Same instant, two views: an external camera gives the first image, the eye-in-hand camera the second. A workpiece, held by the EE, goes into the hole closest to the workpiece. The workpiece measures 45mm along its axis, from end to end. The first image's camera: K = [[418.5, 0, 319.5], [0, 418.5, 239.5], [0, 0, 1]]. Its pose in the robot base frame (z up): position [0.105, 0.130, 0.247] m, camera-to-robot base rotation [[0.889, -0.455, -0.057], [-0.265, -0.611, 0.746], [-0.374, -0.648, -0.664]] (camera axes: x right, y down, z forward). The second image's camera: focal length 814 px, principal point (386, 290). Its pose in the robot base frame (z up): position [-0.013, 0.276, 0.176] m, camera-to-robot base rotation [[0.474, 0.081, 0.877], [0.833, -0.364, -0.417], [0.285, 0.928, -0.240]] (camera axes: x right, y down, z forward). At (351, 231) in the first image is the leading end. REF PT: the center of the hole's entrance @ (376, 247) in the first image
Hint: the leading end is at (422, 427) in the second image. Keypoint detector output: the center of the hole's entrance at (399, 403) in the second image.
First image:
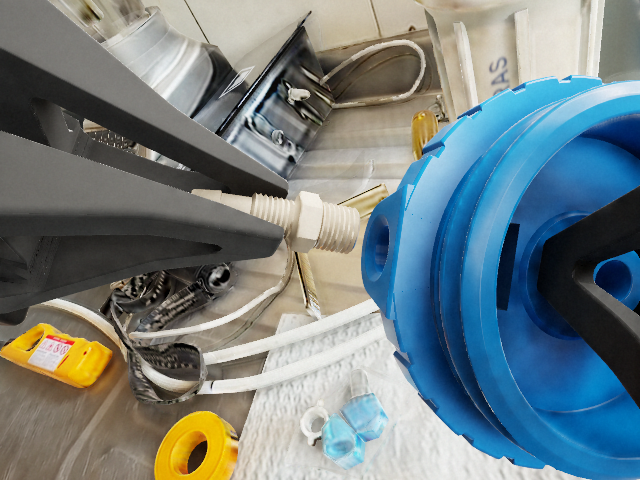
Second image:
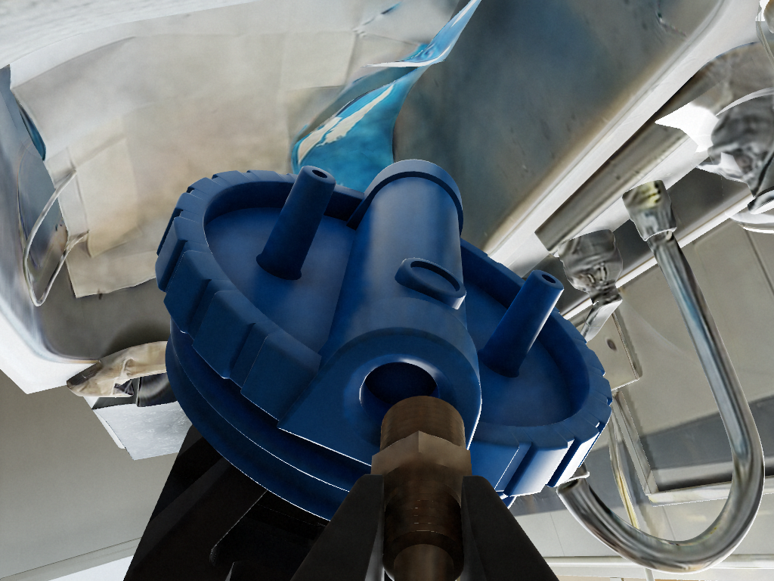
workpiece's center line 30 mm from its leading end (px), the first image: (246, 211)
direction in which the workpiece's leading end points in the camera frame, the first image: [0.95, 0.17, 0.25]
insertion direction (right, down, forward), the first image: [0.97, 0.13, 0.20]
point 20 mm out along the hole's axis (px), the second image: (394, 475)
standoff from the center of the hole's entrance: 7.2 mm
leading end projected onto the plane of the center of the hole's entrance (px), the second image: (423, 403)
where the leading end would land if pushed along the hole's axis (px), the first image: (376, 234)

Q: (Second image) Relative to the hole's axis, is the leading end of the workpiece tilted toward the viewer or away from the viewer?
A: toward

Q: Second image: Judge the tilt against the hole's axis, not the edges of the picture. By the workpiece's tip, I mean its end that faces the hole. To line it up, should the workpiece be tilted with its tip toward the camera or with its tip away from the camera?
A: Tilt it 4° with its tip away from the camera.

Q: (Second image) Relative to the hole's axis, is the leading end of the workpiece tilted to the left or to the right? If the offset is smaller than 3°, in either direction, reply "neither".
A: neither

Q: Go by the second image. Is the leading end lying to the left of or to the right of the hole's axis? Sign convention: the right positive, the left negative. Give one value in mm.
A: 4.1

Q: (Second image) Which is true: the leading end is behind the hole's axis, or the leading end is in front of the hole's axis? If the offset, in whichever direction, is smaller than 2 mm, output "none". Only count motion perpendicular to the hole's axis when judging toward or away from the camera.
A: none

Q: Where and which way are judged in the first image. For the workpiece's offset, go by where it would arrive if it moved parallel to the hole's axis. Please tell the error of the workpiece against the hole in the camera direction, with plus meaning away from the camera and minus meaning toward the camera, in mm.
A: +1.8 mm
